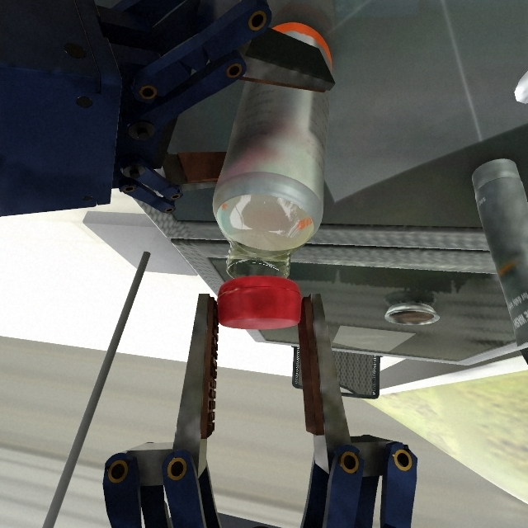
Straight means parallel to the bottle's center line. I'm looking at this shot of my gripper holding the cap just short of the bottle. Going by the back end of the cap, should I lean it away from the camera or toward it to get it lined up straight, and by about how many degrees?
Toward the camera, 4.7°
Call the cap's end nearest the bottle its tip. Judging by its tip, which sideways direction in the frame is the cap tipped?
Left
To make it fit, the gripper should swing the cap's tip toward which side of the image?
Right
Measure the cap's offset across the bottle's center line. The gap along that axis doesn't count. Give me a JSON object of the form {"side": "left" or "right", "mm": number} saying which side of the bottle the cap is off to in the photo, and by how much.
{"side": "right", "mm": 2}
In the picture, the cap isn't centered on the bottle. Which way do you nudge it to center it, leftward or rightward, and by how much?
Leftward, 2 mm
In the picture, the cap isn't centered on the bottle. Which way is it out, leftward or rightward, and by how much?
Rightward, 2 mm
